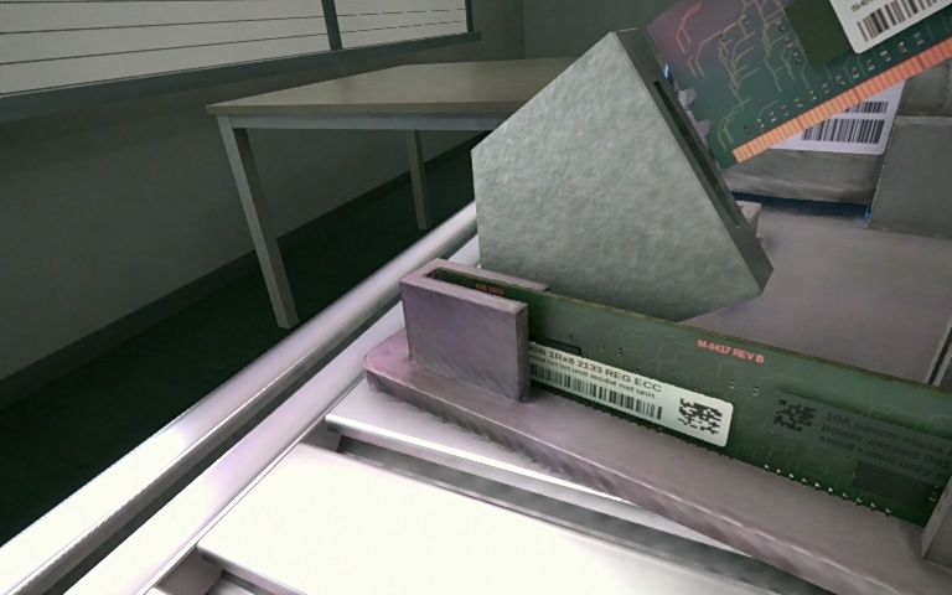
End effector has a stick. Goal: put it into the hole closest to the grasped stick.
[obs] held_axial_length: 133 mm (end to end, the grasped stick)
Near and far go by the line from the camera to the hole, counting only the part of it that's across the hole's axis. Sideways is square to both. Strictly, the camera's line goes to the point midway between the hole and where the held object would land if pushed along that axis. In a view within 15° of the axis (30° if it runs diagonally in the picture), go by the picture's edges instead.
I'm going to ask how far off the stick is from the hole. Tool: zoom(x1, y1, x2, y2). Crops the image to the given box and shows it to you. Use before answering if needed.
zoom(490, 0, 880, 390)
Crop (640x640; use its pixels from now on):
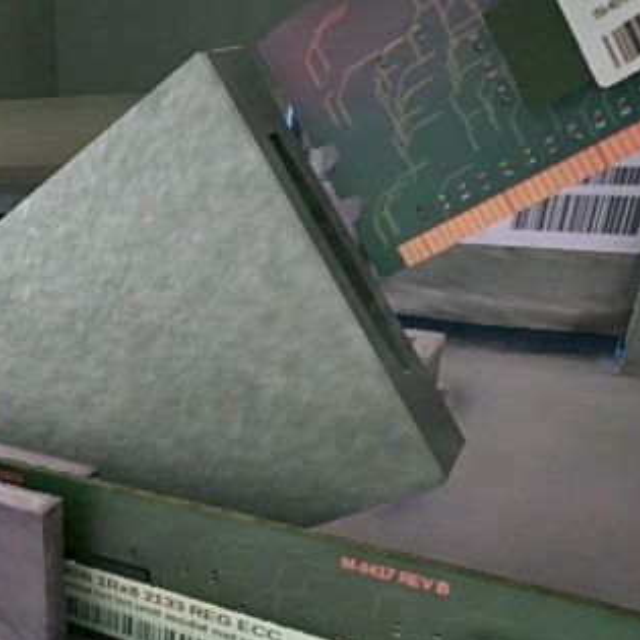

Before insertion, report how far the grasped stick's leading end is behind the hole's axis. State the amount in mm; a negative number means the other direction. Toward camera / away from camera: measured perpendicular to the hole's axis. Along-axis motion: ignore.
-0.4

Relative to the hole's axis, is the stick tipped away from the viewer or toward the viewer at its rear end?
Away

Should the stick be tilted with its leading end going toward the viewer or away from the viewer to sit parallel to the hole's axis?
Away
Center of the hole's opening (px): [341, 253]
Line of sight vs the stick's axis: 81°
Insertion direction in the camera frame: [-0.62, 0.32, 0.71]
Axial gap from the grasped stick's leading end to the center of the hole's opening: 3.0 mm

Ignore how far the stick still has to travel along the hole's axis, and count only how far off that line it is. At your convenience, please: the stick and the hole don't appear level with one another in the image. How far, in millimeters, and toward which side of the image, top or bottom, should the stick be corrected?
Toward the bottom, 10.3 mm

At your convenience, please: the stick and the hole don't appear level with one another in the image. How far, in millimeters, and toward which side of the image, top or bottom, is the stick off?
Toward the top, 10.3 mm
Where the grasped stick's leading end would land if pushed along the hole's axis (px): [297, 177]
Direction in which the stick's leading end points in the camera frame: [-0.72, 0.36, 0.60]
